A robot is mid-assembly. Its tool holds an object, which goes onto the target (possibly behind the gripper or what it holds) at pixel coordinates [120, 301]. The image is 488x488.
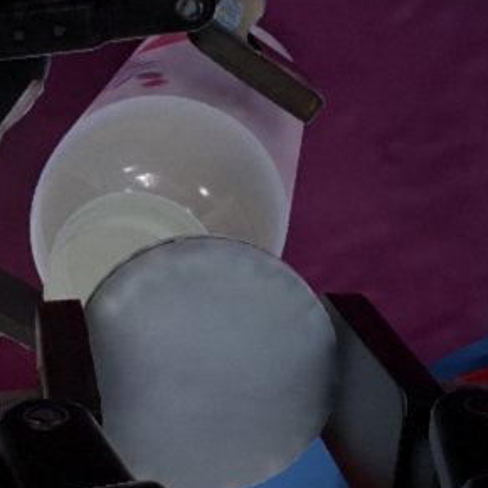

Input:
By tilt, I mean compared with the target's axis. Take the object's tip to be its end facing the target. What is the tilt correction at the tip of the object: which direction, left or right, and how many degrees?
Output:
Right, 12°

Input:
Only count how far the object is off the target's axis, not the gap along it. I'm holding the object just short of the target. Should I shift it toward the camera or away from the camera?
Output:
I should shift it away from the camera.

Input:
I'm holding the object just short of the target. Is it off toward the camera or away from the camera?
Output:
It's off toward the camera.

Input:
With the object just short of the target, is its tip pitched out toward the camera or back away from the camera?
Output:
Back away from the camera

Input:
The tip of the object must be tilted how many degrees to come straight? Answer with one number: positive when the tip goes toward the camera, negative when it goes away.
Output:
+11°

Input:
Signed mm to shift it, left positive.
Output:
16.0 mm

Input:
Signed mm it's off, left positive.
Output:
-16.0 mm
